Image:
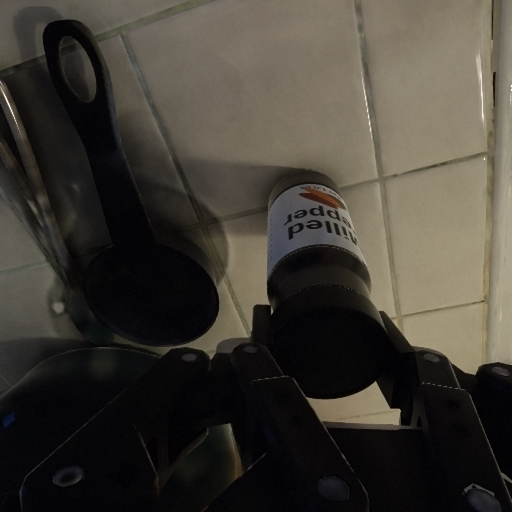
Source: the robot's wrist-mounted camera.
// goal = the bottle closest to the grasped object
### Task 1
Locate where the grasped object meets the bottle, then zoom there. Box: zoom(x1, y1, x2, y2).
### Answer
zoom(200, 220, 420, 440)
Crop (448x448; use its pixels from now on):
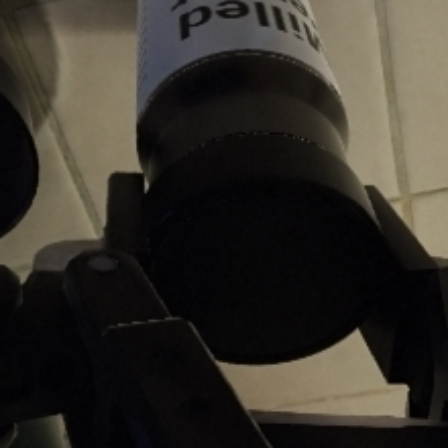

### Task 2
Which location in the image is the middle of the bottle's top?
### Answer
(252, 213)

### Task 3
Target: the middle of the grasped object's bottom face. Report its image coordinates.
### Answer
(252, 229)

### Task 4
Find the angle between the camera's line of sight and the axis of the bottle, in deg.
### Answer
44.1

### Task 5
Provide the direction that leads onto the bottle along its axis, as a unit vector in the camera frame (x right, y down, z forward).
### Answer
[0.03, -0.56, 0.83]

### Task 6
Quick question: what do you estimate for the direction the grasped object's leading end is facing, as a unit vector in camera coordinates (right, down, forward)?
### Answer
[0.03, -0.49, 0.87]

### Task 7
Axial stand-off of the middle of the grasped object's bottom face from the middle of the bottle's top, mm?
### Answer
2 mm

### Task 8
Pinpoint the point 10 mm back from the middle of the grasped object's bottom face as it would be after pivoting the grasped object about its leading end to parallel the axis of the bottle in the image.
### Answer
(258, 269)

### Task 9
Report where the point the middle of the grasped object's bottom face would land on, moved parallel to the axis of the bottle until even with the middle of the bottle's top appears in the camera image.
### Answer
(251, 223)

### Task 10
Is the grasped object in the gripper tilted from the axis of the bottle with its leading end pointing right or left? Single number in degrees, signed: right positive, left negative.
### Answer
-1.3

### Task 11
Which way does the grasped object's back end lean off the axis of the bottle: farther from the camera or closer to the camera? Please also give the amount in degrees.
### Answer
4.0 degrees closer

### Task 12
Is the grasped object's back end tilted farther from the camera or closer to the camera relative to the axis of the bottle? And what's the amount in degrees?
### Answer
4.0 degrees closer

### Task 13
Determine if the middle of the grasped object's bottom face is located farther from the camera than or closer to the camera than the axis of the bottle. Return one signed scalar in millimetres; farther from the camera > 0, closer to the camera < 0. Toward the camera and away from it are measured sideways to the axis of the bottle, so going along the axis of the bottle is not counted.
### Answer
3

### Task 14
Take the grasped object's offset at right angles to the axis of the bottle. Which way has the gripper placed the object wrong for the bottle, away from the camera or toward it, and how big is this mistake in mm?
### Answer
Away from the camera, 3 mm.

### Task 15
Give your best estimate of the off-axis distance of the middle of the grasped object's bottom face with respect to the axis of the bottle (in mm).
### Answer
3
